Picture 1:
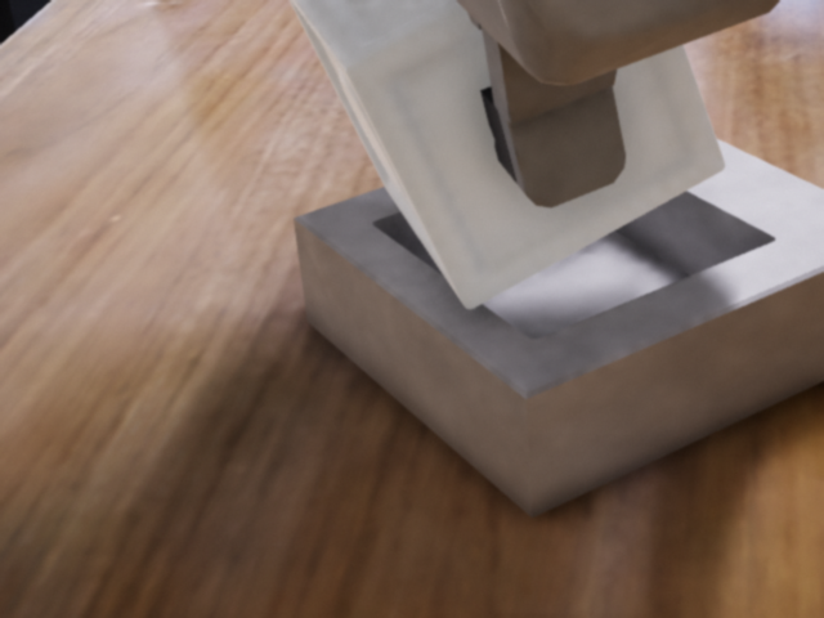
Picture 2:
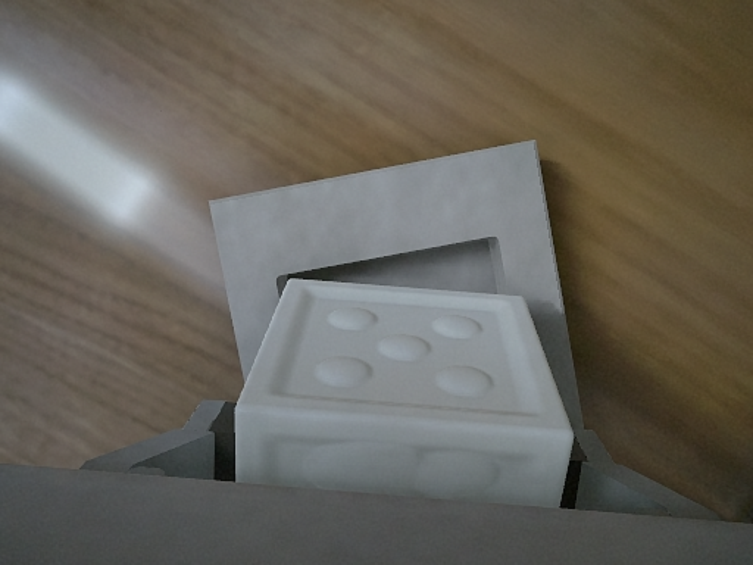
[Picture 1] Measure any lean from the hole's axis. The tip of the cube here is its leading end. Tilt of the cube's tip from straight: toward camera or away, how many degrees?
Away, 7°
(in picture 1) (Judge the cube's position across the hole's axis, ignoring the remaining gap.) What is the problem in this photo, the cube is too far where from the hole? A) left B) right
A
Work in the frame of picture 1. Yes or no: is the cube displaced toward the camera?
No
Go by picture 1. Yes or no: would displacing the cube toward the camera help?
Yes
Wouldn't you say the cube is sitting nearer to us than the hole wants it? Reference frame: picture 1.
No
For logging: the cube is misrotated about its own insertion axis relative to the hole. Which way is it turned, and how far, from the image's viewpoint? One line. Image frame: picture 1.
clockwise 15 degrees
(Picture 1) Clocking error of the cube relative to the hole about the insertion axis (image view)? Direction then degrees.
CW 15 deg
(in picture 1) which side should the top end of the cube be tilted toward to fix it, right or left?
right
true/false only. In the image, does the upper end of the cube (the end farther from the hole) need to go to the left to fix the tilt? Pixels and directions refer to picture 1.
false
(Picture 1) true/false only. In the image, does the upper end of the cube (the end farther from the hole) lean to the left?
true
